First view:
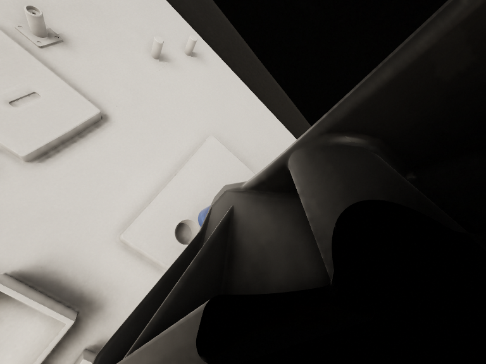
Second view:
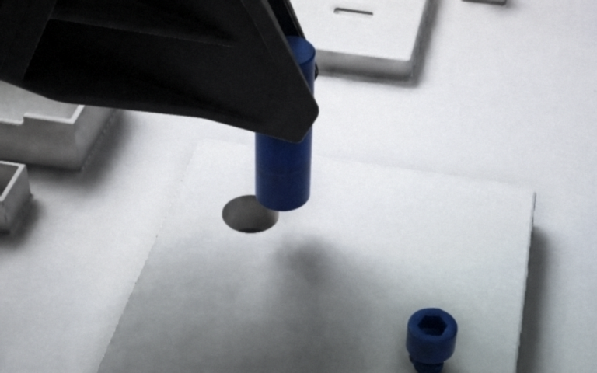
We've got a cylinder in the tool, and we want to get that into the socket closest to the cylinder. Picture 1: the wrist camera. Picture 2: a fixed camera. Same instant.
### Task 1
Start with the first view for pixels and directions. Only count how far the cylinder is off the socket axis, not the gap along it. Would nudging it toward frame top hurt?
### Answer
Yes
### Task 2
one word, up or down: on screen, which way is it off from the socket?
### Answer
up
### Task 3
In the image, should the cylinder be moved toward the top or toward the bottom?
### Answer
Bottom
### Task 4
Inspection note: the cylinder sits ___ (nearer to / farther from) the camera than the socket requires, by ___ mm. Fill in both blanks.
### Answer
Farther from, 11 mm
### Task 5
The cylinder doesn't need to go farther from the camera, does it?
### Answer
No, it doesn't.
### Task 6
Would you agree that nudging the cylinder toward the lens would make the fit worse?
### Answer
No
